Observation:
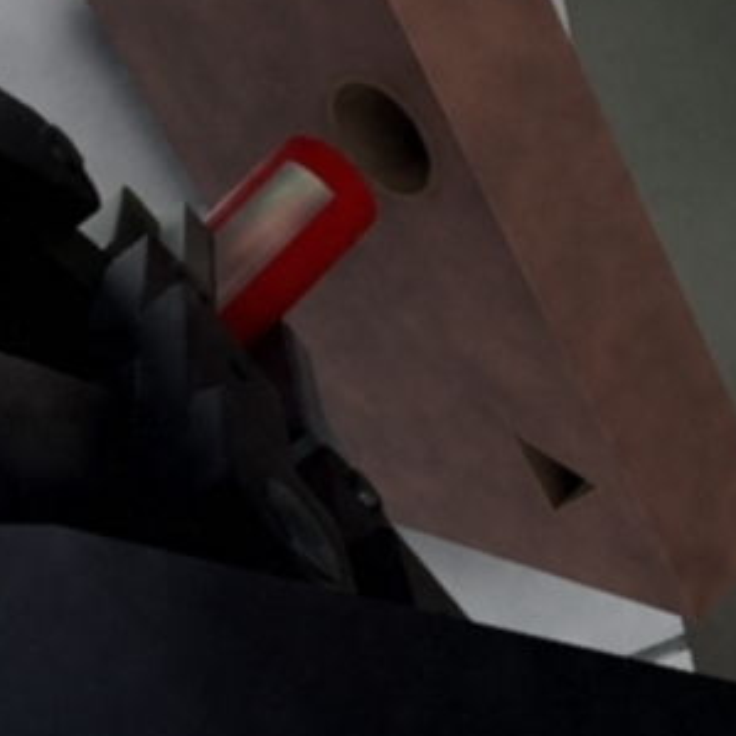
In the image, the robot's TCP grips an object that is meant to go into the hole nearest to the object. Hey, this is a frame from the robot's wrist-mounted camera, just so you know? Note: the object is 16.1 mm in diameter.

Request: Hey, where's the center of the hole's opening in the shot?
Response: [380, 139]
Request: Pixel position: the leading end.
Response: [329, 181]
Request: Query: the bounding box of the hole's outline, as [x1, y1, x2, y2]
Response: [333, 82, 430, 194]
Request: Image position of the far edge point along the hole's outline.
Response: [354, 159]
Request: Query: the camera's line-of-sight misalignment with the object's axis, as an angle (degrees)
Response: 63 degrees
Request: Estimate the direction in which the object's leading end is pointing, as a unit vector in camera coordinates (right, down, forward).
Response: [0.66, -0.67, 0.34]
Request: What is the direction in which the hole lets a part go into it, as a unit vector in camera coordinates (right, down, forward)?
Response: [0.73, -0.58, 0.36]
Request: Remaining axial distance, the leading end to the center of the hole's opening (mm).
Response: 11.6 mm
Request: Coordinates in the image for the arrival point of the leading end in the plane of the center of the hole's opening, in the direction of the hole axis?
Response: [388, 135]
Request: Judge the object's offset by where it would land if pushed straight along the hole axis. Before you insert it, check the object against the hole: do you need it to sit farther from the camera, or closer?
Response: Farther
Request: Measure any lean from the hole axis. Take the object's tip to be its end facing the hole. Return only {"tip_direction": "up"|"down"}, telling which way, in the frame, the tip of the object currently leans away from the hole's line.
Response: {"tip_direction": "up"}
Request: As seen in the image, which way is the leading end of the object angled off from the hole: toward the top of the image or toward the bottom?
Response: top
